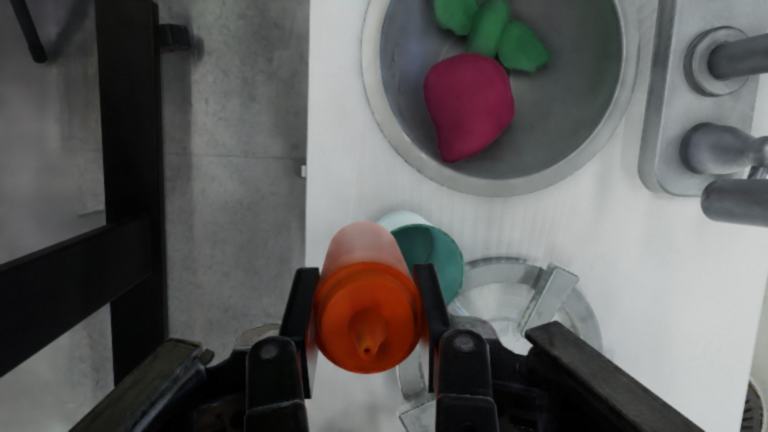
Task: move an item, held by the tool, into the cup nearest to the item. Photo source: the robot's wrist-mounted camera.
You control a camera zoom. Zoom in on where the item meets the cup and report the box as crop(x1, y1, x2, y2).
crop(160, 100, 460, 400)
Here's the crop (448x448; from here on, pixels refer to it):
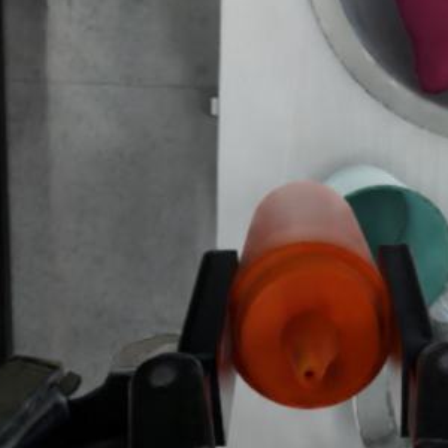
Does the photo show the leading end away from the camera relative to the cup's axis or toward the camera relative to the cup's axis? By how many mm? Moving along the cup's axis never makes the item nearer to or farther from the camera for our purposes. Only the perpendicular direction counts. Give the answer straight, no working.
toward, 15.9 mm
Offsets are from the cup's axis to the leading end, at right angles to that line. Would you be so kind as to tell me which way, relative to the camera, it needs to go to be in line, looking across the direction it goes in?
Away from the camera
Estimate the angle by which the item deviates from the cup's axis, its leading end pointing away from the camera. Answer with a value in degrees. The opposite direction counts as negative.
1
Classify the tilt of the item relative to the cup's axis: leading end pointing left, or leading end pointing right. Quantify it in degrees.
0°
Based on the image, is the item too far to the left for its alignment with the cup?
Yes
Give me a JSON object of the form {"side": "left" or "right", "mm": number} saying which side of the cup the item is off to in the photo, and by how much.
{"side": "left", "mm": 21.7}
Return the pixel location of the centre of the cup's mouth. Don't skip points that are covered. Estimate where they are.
[383, 257]
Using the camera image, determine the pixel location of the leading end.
[303, 233]
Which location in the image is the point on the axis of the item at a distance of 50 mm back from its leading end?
[306, 278]
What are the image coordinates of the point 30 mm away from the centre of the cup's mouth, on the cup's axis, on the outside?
[397, 287]
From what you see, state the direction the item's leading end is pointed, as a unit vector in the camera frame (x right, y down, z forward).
[-0.06, -0.14, 0.99]
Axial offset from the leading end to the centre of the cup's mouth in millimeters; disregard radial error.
1.9 mm
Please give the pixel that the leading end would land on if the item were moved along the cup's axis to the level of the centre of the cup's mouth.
[303, 231]
